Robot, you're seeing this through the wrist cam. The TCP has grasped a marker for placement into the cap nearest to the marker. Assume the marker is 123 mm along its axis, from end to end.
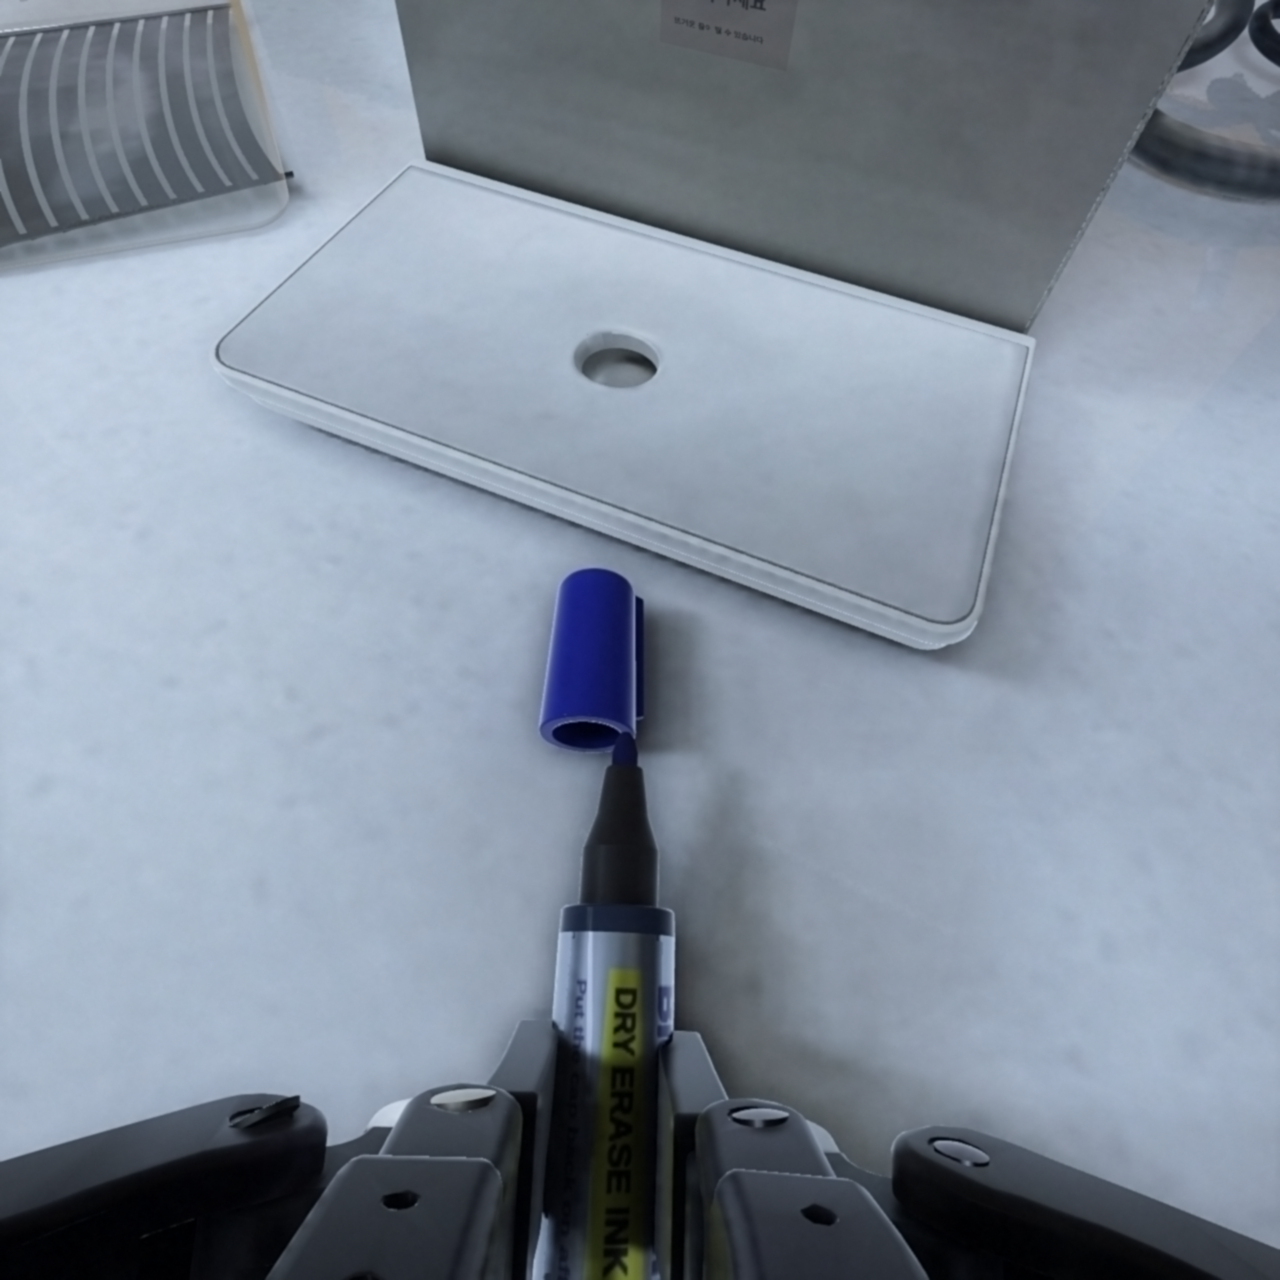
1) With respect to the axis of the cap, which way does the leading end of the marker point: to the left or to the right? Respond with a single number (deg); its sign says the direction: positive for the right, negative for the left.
0

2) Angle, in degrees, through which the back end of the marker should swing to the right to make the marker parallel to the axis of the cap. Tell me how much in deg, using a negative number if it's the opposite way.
0

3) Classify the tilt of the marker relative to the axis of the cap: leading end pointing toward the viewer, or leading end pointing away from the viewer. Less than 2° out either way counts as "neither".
Toward

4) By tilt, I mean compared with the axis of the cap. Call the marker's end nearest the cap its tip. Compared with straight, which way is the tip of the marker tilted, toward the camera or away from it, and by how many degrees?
Toward the camera, 5°

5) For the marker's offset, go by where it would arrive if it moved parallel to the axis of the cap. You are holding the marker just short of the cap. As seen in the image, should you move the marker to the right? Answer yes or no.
No

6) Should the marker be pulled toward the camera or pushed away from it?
pushed
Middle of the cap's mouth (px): (587, 735)
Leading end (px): (626, 731)
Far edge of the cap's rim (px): (587, 748)
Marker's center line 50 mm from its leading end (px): (611, 1046)
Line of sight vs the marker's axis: 72°
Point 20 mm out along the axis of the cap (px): (580, 839)
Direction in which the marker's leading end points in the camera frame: [0.04, -0.91, 0.42]
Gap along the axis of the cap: 2.8 mm
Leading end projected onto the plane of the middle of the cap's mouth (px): (626, 717)
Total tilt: 5°
